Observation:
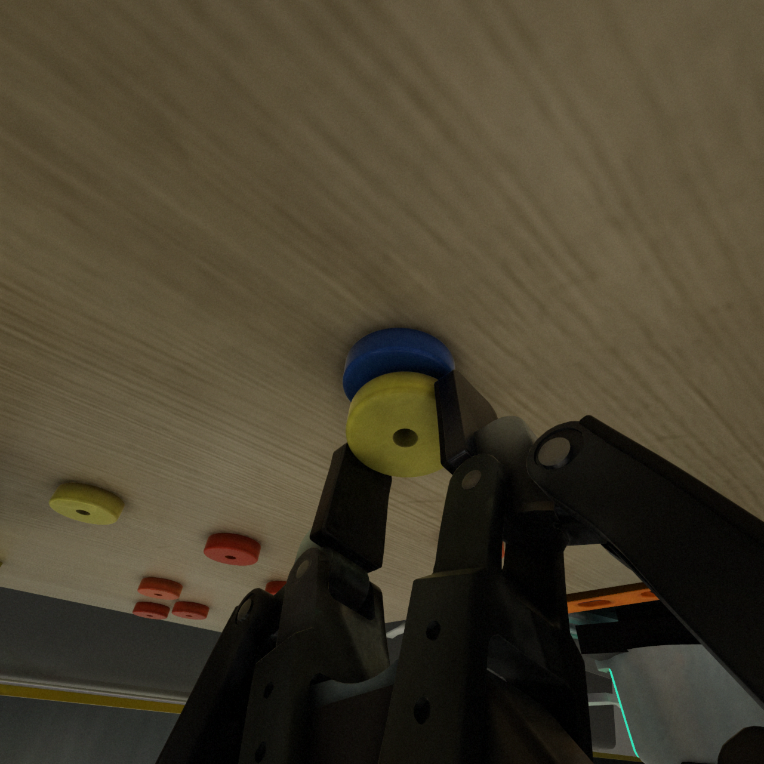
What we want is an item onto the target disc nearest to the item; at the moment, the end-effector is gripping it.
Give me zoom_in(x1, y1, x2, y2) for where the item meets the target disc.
zoom_in(300, 260, 510, 470)
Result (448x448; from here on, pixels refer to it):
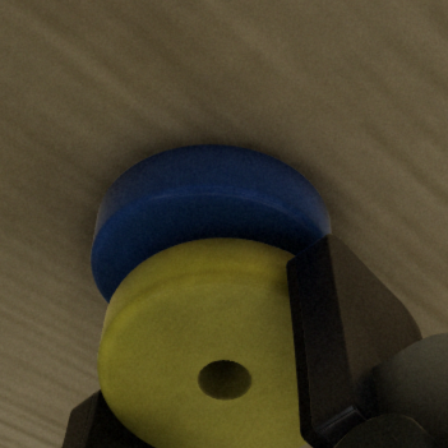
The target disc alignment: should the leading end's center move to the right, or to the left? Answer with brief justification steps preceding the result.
Leading end at (224, 334), target disc at (210, 277)
Gap along the axis ≈ 6.7 mm
Pushed straight on, it lands at (225, 300)
Its miss has a component of 16.2 px to the right
Scale that way ≈ 6.42 px/mm
Offset = 16.2 / 6.42 = 2.5 mm
Answer: left
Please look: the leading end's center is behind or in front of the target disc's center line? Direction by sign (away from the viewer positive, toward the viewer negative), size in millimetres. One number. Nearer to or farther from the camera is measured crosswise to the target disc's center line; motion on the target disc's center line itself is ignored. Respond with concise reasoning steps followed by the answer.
Leading end at (224, 334), target disc at (210, 277)
Gap along the axis ≈ 6.7 mm
Pushed straight on, it lands at (225, 300)
Its miss has a component of 21.9 px away from the viewer
Scale that way ≈ 4.1 px/mm
Offset = 21.9 / 4.1 = 5.3 mm
Answer: 5.3
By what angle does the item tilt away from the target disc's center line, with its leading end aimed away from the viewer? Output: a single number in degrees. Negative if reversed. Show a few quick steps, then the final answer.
Leading end at (224, 334)
10 mm back along its center line: (223, 379)
If it were straight, that would be at (222, 389)
The difference has a component of 8.8 px toward the viewer
At about 3.86 px/mm, that's 8.8 / 3.86 = 2.3 mm
Its rear end leans asin(2.3 / 10) = 13° that way, so its leading end points away from the viewer
Answer: 13
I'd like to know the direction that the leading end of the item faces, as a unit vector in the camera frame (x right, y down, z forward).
[0.06, -0.58, 0.82]
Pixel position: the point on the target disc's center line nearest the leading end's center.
(208, 312)
